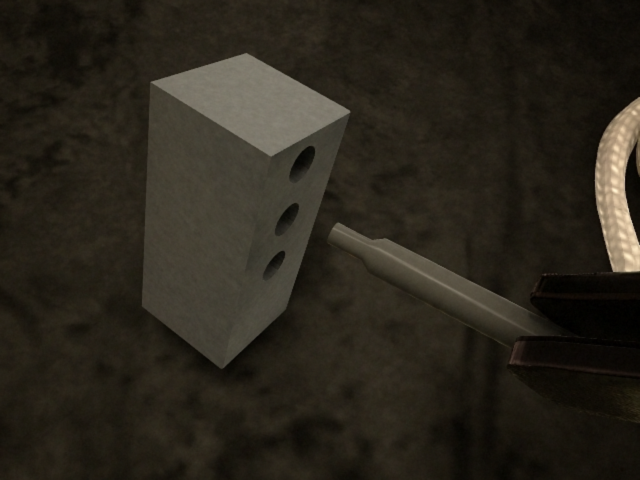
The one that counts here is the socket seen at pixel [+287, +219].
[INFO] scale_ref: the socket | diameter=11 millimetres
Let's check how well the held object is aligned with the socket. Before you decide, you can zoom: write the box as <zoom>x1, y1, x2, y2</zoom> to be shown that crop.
<zoom>230, 120, 430, 320</zoom>
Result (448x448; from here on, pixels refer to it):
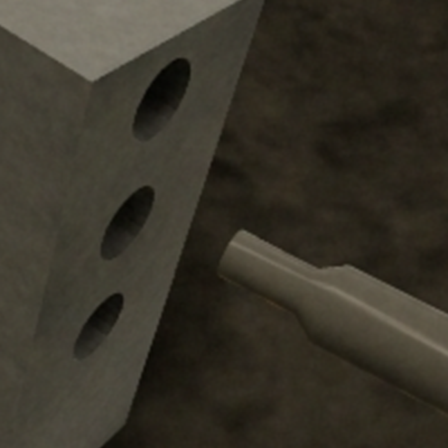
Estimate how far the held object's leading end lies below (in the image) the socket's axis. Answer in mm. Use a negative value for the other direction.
-4
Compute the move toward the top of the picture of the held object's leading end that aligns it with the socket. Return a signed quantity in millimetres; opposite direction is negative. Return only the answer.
-4
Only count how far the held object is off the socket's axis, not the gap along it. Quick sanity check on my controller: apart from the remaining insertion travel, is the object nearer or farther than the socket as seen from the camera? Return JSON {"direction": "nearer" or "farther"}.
{"direction": "nearer"}
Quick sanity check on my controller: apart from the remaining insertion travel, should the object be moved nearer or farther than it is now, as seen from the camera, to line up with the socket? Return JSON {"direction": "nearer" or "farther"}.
{"direction": "farther"}
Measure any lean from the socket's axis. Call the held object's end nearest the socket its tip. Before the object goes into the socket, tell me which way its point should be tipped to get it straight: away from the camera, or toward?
Away
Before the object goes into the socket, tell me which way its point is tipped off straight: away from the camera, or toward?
Toward
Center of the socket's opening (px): [127, 223]
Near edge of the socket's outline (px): [114, 215]
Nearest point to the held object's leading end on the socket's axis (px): [225, 287]
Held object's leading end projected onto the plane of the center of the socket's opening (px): [127, 186]
